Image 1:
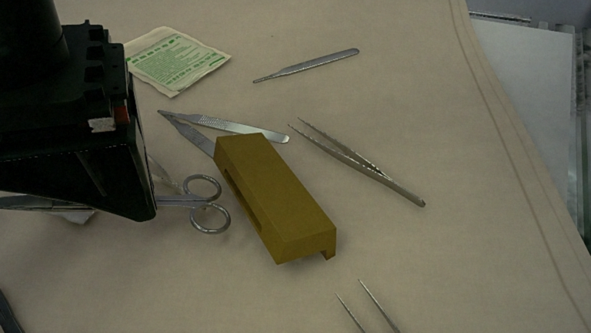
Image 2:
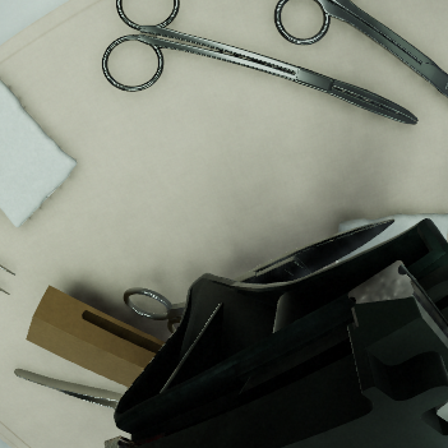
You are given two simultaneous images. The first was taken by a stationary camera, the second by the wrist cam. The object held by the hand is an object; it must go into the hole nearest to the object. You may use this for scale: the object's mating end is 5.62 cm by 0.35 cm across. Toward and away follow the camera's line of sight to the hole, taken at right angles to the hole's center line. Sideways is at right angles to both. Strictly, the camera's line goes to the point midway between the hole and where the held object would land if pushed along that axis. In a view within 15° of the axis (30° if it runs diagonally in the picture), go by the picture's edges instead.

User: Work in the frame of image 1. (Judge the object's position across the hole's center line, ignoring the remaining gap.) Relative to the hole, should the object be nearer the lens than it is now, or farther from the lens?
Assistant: Nearer

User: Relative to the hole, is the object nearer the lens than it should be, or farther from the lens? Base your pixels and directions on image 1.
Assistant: Farther

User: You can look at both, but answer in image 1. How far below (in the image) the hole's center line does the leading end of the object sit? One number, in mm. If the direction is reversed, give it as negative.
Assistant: 1

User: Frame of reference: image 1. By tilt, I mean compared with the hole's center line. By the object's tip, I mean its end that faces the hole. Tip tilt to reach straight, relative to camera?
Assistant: 3° away from the camera.

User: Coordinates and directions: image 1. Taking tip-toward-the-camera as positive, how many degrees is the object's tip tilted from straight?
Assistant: 3 degrees

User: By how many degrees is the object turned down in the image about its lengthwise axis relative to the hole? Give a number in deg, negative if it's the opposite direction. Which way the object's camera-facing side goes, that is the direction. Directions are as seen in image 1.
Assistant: 0
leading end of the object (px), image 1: (225, 202)
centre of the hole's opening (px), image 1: (241, 198)
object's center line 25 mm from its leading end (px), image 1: (189, 202)
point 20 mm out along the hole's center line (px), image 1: (213, 204)
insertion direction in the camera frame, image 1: [0.83, -0.14, 0.55]
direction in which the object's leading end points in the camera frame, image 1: [0.88, 0.04, 0.48]
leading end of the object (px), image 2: (157, 323)
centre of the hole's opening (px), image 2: (131, 337)
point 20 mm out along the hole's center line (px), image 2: (145, 323)
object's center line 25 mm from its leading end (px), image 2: (183, 312)
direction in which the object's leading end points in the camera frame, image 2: [-0.64, 0.35, 0.68]
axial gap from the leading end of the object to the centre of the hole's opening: 6 mm
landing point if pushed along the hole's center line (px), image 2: (153, 327)
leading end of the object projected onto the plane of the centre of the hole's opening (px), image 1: (233, 200)

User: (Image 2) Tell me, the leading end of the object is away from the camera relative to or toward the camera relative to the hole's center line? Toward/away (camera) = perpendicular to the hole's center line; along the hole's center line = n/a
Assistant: away

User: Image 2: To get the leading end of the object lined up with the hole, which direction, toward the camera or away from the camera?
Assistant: toward
